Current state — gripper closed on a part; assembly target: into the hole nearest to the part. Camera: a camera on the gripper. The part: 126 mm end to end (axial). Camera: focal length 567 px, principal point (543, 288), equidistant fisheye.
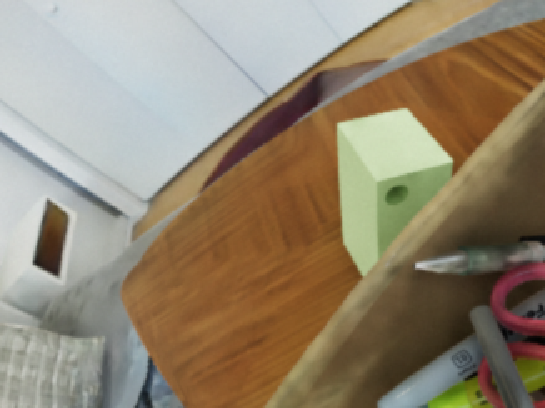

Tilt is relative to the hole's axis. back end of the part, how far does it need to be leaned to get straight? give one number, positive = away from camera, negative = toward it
+5°

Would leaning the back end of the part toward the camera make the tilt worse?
Yes

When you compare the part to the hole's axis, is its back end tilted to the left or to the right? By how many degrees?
left, 12°

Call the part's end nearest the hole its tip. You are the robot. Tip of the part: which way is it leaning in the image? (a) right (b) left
a
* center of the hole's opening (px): (396, 195)
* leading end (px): (479, 312)
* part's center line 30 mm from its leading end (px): (509, 384)
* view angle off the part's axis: 55°
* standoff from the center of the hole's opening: 0.066 m
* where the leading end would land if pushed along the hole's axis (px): (398, 200)
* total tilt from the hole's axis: 13°
